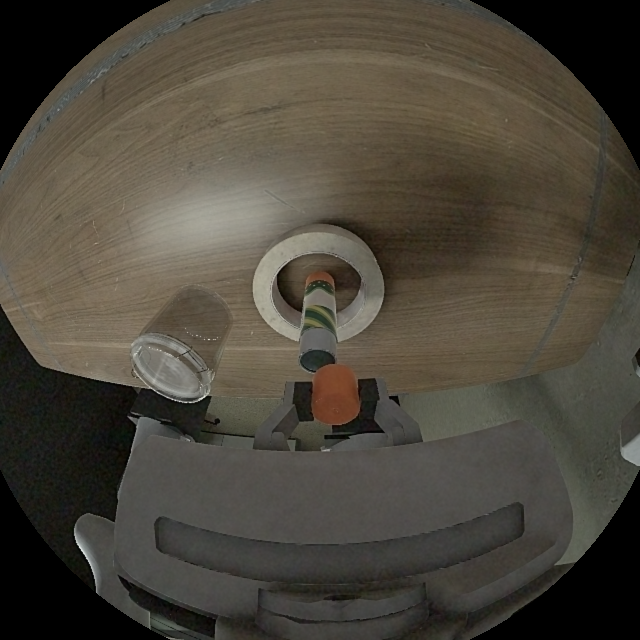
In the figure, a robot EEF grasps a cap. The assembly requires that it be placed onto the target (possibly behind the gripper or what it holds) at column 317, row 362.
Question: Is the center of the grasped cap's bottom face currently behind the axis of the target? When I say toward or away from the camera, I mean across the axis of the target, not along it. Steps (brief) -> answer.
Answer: Leading end at (334, 381), target at (317, 362)
Gap along the axis ≈ 11.2 mm
Pushed straight on, it lands at (333, 367)
Its miss has a component of 4.9 px away from the viewer
Scale that way ≈ 1.04 px/mm
Offset = 4.9 / 1.04 = 4.7 mm
So: Yes

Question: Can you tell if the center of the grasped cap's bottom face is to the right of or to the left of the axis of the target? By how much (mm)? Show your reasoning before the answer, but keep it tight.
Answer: Leading end at (334, 381), target at (317, 362)
Gap along the axis ≈ 11.2 mm
Pushed straight on, it lands at (333, 367)
Its miss has a component of 16.2 px to the right
Scale that way ≈ 1.59 px/mm
Offset = 16.2 / 1.59 = 10.2 mm
So: Right, 10.2 mm

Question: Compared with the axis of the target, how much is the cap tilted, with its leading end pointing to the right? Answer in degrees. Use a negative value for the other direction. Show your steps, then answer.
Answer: Leading end at (334, 381)
20 mm back along its center line: (335, 405)
If it were straight, that would be at (335, 409)
The difference has a component of 0.0 px to the left
At about 1.82 px/mm, that's 0.0 / 1.82 = 0.0 mm
Its back end leans asin(0.0 / 20) = 0° that way
So: 0

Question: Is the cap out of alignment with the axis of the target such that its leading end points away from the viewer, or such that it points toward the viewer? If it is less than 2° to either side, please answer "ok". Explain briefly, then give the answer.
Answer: If it were straight, the cap would be seen about 53° from end-on
It's seen about 41° from end-on
Its back end leans 53 - 41 = 12° toward the viewer, so its leading end points away from the viewer
So: Away
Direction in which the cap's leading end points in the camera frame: [0.02, -0.45, 0.89]
